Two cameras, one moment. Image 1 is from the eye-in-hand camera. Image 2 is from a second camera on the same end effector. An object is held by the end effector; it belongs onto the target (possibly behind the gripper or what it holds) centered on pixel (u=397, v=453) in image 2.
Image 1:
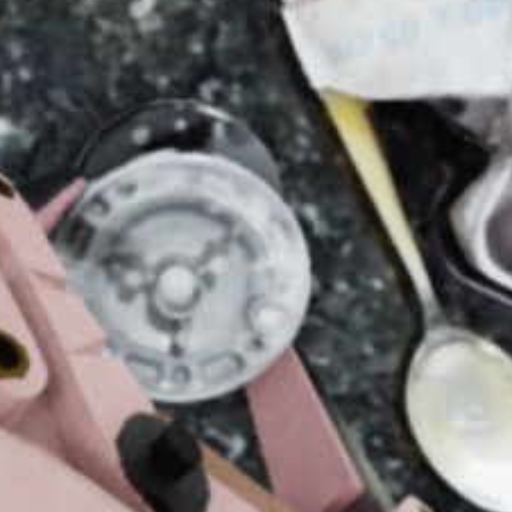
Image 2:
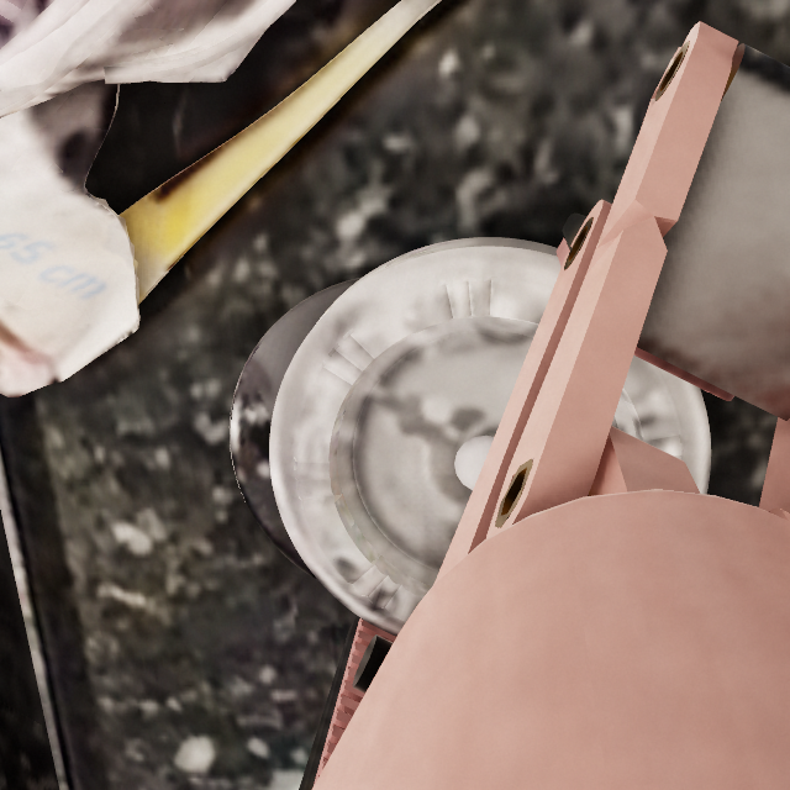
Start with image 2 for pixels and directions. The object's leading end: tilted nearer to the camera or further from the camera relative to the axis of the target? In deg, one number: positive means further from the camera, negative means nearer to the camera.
+1

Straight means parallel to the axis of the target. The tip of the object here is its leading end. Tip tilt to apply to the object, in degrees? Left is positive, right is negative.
-3°

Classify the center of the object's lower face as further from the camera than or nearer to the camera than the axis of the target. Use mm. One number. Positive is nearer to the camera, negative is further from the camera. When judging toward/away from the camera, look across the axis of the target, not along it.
+8.9
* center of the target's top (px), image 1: [175, 211]
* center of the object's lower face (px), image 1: [176, 270]
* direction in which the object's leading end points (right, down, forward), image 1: [0.03, -0.22, 0.98]
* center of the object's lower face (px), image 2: [485, 443]
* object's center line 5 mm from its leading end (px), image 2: [485, 452]
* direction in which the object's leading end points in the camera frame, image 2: [0.09, -0.30, 0.95]
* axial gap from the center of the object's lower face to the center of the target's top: 4.6 mm
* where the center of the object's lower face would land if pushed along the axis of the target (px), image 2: [486, 435]
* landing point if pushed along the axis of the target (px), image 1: [176, 266]
